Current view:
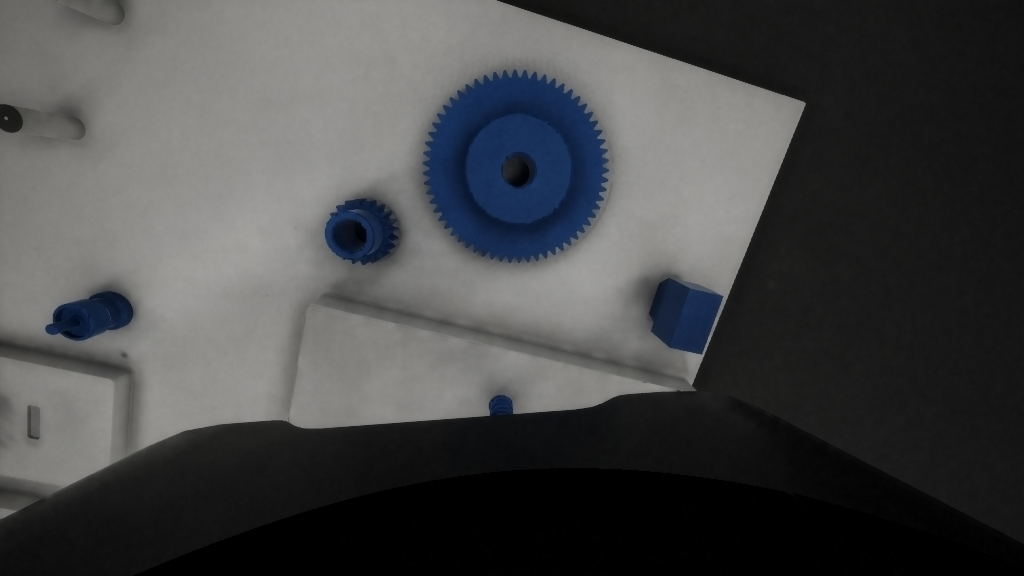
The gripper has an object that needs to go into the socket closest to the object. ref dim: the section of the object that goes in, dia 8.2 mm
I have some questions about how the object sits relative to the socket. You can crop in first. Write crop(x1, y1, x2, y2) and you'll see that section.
crop(440, 350, 540, 450)
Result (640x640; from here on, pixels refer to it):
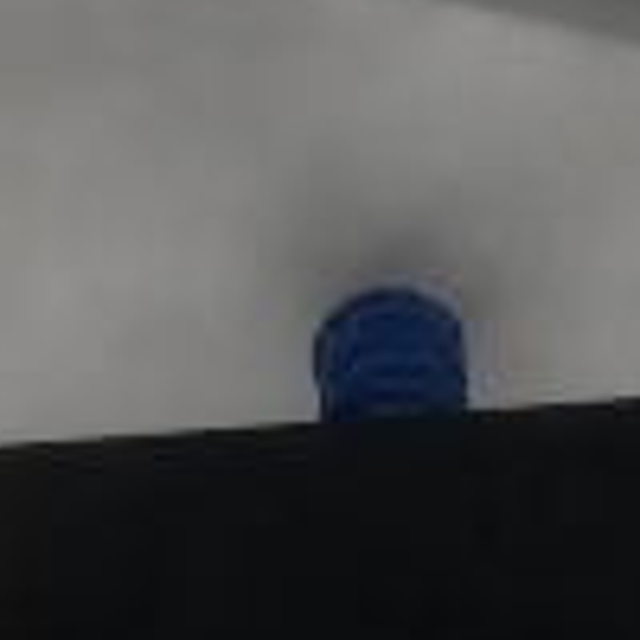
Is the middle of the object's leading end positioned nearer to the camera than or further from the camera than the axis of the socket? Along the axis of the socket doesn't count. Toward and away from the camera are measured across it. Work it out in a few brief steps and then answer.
Leading end at (392, 347), socket at (389, 359)
Gap along the axis ≈ 3.1 mm
Pushed straight in, it lands at (390, 319)
Its miss has a component of 40.1 px nearer to the camera
Scale that way ≈ 15.37 px/mm
Offset = 40.1 / 15.37 = 2.6 mm
Answer: nearer
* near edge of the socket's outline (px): (386, 290)
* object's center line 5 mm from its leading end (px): (393, 395)
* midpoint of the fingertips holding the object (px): (368, 514)
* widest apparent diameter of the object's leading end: 143 px
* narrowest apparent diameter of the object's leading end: 126 px
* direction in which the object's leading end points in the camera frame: [-0.04, -0.25, 0.97]
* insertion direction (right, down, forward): [-0.05, -0.24, 0.97]
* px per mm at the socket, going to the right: 17.0
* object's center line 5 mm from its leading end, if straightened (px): (394, 393)
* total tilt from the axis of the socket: 1°
